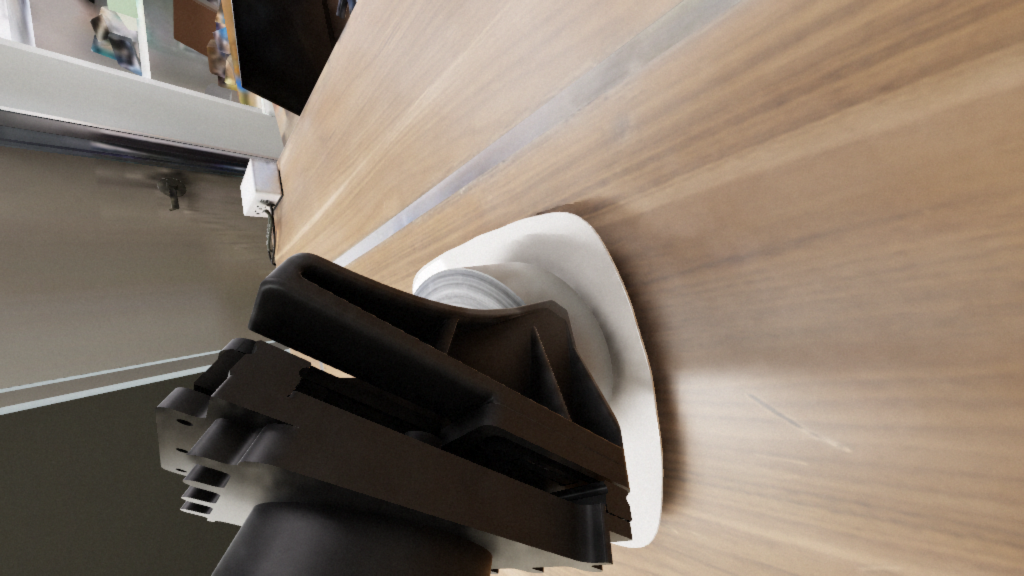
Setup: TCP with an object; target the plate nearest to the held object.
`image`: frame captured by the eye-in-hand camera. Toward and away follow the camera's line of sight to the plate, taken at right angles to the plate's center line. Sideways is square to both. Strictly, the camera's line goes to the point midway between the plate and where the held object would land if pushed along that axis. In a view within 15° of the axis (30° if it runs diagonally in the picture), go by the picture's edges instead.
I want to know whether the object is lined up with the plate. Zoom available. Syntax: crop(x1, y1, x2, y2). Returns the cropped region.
crop(330, 46, 860, 576)
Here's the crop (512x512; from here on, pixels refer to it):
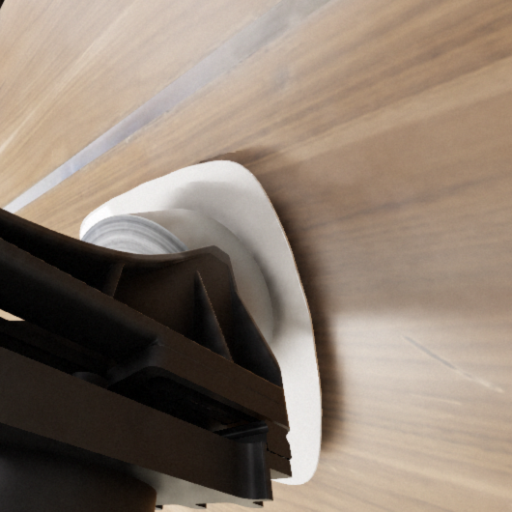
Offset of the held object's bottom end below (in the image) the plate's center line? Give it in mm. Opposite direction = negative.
-5.3
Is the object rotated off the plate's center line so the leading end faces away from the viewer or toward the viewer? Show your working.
Leading end at (182, 301)
10 mm back along its center line: (173, 305)
If it were straight, that would be at (173, 305)
The difference has a component of 0.3 px toward the viewer
At about 0.99 px/mm, that's 0.3 / 0.99 = 0.3 mm
Its rear end leans asin(0.3 / 10) = 2° that way, so its leading end points away from the viewer
=> away
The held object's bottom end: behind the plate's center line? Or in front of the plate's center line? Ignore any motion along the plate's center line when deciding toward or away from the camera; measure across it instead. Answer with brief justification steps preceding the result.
Leading end at (182, 301), plate at (169, 314)
Gap along the axis ≈ 4.8 mm
Pushed straight in, it lands at (186, 299)
Its miss has a component of 20.8 px toward the viewer
Scale that way ≈ 0.92 px/mm
Offset = 20.8 / 0.92 = 22.6 mm
=> in front
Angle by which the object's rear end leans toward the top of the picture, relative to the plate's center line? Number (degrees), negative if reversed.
-3
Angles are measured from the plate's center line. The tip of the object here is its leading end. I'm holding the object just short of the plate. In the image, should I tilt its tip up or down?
Down
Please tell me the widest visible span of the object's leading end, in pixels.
193
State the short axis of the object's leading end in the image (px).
142
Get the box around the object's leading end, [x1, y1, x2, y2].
[119, 209, 272, 393]
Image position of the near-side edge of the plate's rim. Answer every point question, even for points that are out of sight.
(285, 266)
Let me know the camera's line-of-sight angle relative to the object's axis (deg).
42
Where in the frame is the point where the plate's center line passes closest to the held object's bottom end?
(165, 316)
